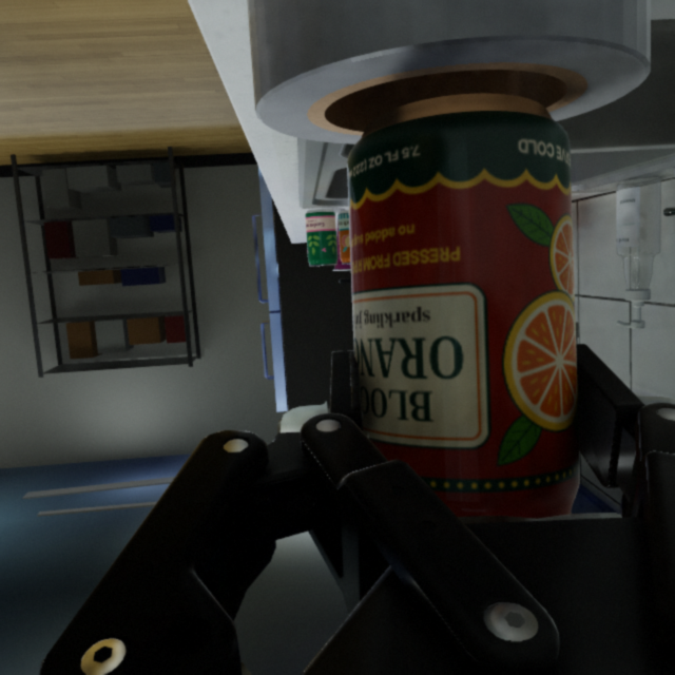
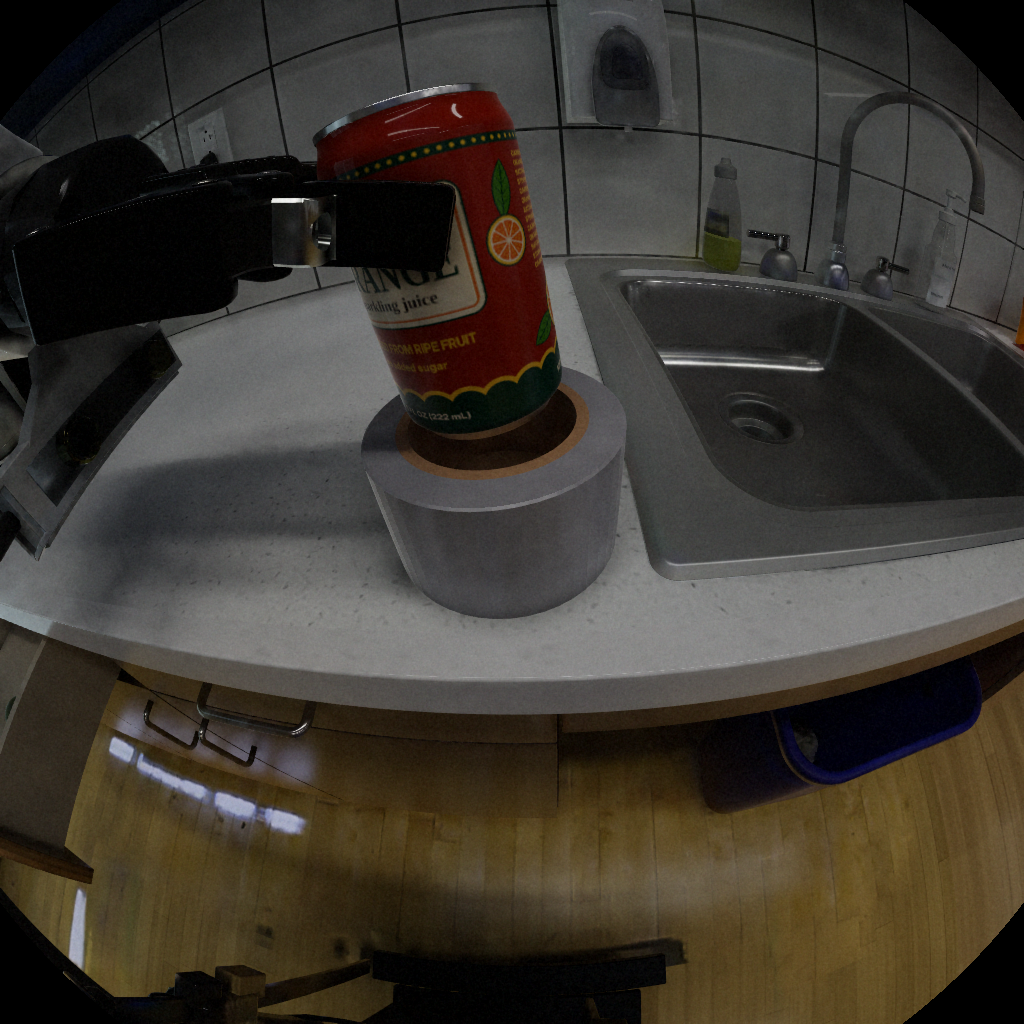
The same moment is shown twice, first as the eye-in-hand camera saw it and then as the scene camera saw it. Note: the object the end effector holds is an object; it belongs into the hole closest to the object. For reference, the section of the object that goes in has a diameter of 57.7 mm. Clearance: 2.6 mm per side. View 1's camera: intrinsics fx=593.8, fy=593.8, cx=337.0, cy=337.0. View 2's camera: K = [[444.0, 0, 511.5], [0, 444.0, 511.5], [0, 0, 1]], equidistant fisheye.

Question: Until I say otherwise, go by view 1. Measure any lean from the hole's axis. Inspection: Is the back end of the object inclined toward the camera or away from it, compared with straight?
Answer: The back end is inclined 7° toward the camera.
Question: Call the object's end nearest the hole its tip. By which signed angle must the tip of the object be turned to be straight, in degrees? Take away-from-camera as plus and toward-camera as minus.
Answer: -7°
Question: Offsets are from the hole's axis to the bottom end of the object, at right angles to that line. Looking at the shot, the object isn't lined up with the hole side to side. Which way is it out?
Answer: Right
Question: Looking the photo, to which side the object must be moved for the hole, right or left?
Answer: Left
